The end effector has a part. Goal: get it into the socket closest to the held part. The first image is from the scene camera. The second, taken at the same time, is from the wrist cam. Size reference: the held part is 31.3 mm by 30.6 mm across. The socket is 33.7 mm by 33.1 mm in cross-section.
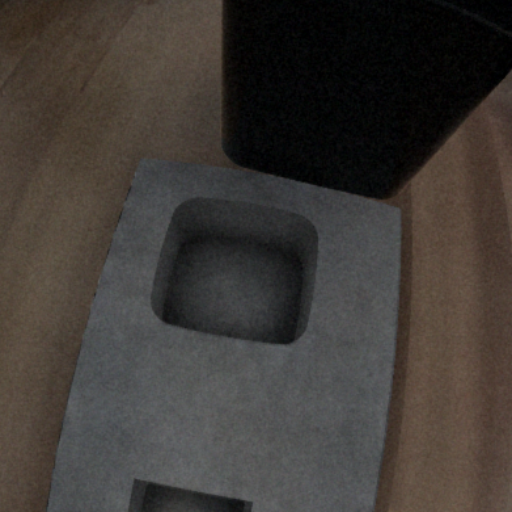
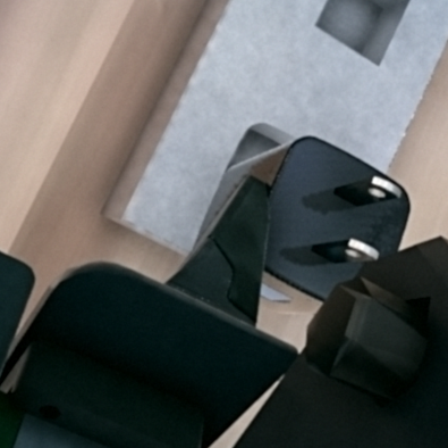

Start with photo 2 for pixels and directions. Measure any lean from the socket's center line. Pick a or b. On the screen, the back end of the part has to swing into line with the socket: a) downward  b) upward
a
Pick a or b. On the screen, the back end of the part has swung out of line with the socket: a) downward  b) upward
b
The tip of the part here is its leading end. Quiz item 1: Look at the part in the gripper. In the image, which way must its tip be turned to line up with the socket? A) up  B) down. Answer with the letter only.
A
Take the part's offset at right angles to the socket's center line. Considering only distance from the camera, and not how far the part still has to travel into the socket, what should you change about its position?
Move it farther from the camera
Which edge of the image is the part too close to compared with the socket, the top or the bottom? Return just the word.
bottom
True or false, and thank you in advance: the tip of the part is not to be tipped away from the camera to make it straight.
False
